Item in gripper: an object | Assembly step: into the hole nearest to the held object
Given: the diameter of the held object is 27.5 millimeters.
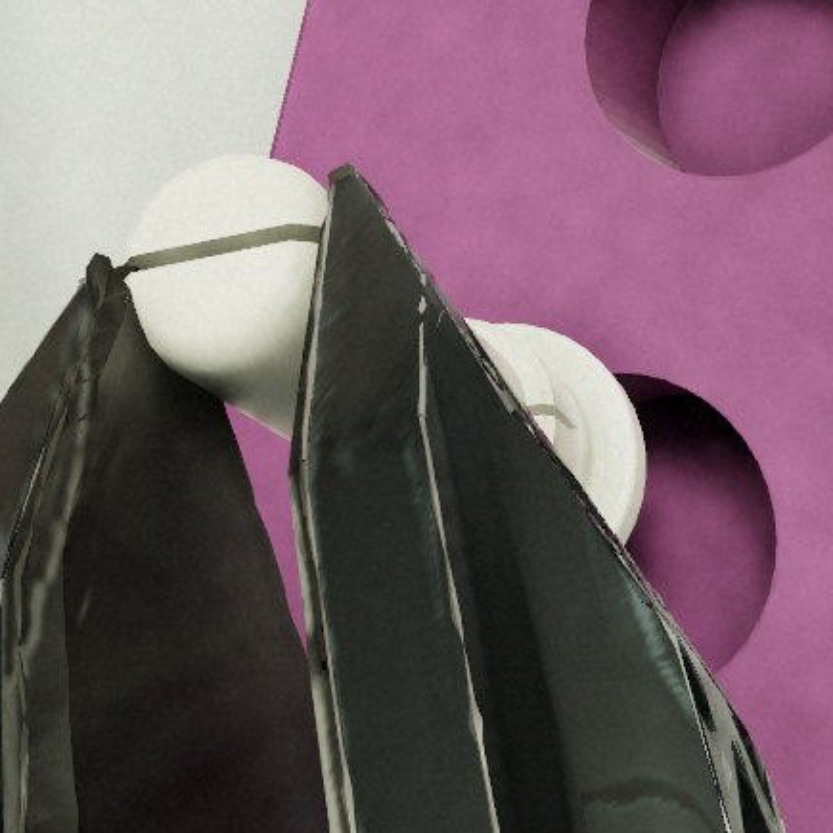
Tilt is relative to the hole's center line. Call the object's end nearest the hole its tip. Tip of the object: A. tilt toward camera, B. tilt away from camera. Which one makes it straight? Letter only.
A
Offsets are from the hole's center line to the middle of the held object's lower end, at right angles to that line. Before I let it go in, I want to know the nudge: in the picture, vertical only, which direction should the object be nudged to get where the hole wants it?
Down
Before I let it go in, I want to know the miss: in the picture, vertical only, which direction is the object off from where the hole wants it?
Up
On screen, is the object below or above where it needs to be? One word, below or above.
above
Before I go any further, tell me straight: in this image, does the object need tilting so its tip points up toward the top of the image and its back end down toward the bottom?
Yes
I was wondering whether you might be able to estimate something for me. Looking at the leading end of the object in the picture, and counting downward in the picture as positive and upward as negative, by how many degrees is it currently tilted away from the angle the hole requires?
+12°
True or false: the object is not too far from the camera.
False
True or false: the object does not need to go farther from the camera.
True
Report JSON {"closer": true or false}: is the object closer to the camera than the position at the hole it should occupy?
{"closer": false}
